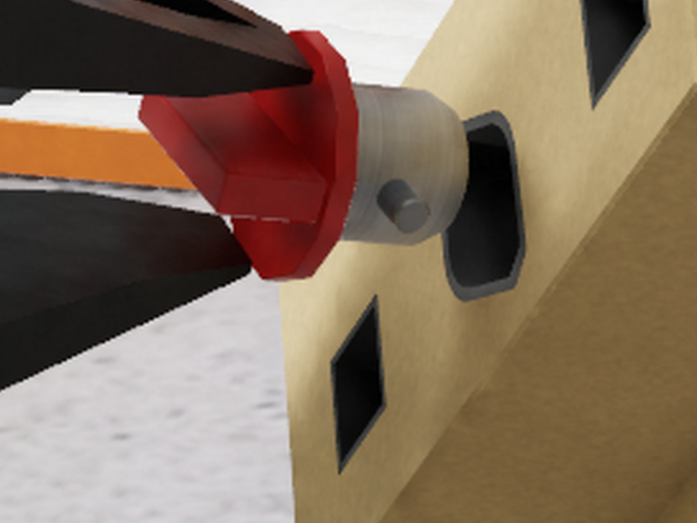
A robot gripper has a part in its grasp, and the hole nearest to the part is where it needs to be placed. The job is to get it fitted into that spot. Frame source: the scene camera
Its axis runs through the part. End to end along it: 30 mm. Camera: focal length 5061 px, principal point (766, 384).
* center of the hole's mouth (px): (479, 206)
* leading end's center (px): (439, 169)
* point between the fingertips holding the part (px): (271, 158)
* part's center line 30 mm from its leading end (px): (183, 146)
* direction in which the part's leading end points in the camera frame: [0.85, 0.06, 0.52]
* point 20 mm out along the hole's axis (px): (304, 178)
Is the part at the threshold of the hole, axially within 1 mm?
no
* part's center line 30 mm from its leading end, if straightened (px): (171, 126)
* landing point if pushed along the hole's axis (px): (495, 178)
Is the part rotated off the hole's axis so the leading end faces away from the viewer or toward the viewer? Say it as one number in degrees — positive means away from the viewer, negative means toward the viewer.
8.0
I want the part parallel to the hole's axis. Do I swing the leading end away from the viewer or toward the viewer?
toward
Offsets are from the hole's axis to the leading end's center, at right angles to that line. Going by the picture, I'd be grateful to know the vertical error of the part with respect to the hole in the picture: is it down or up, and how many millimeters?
Up, 3 mm
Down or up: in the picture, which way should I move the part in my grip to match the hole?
down
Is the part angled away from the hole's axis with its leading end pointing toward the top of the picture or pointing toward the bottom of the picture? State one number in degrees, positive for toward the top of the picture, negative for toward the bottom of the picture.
3.5
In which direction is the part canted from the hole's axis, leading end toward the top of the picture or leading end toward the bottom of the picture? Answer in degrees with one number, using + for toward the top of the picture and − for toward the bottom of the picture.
3.5
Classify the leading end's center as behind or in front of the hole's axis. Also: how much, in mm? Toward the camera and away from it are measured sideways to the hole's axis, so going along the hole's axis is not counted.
in front, 4 mm
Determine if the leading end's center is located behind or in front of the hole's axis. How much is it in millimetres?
in front, 4 mm
